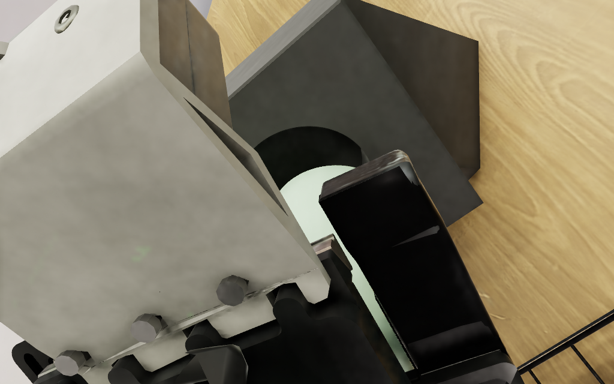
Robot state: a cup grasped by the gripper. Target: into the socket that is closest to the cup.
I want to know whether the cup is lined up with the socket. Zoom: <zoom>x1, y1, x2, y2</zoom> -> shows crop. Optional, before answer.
<zoom>140, 0, 480, 340</zoom>
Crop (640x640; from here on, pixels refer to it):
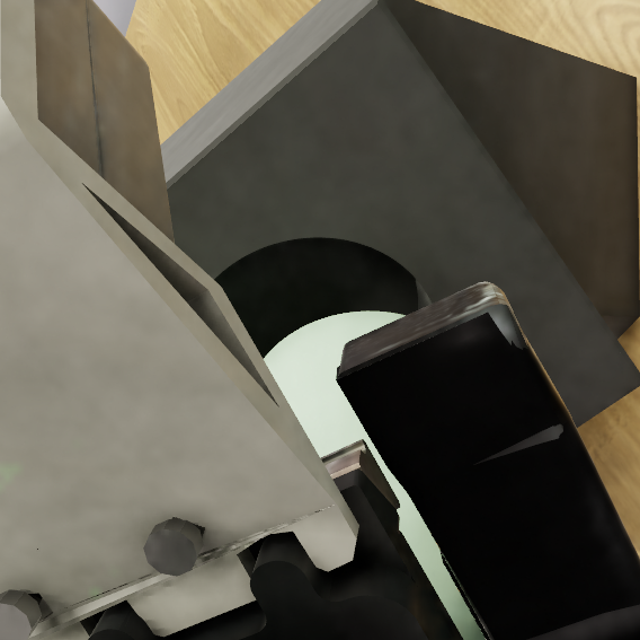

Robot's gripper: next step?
Tilt the cup's rear end 8 deg right, pivoting on its leading end. Move the cup 11.5 mm left and 21.9 mm closer to the camera. Then slide it straight in.

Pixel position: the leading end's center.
[368, 421]

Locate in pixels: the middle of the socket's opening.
[312, 361]

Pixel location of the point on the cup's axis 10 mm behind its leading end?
[369, 440]

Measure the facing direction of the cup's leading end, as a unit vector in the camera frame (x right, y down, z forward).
[0.02, -0.51, 0.86]

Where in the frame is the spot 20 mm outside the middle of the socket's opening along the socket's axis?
[321, 396]

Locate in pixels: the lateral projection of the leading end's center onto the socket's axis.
[316, 374]

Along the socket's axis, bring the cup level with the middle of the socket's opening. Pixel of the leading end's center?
[363, 406]
